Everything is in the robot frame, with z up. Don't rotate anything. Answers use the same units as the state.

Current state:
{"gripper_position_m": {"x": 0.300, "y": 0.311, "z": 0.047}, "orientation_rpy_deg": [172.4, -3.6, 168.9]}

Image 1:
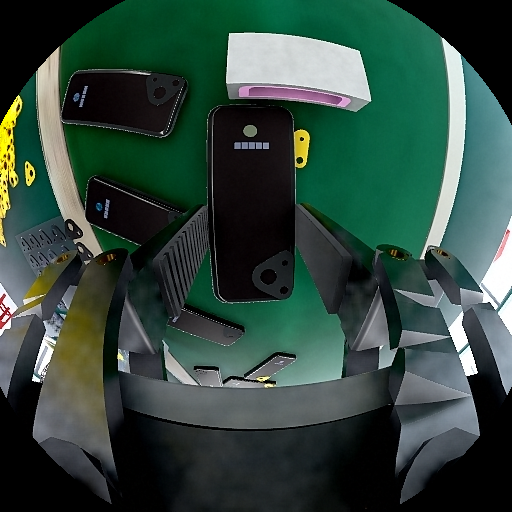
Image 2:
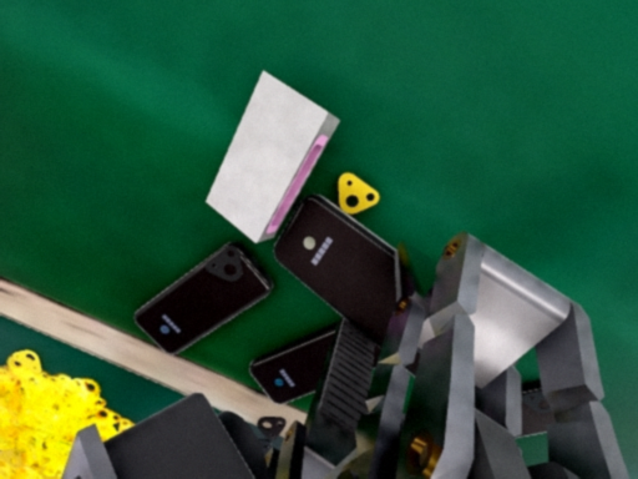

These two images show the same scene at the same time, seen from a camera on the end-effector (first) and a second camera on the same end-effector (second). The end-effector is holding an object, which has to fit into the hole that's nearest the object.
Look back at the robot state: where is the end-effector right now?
{"x": 0.300, "y": 0.311, "z": 0.047}
